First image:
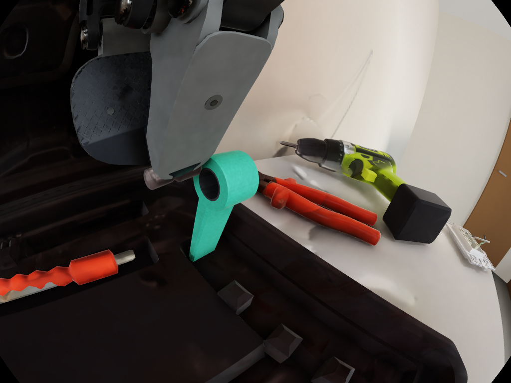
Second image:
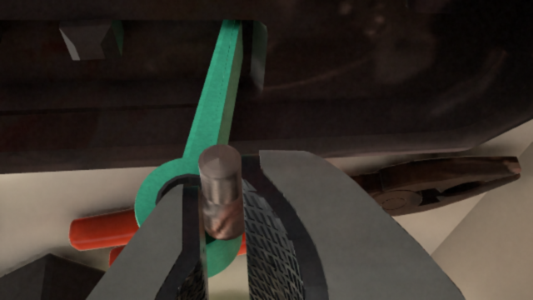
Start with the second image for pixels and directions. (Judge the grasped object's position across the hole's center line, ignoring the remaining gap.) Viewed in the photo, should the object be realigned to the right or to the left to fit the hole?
Left
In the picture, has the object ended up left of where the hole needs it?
No
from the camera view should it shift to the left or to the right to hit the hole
to the left
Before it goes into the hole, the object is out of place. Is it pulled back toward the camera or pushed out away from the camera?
Pulled back
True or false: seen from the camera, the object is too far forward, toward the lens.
True
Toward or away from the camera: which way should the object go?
Away from the camera
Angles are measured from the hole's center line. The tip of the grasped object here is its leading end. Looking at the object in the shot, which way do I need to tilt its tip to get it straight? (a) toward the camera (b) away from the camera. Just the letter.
b
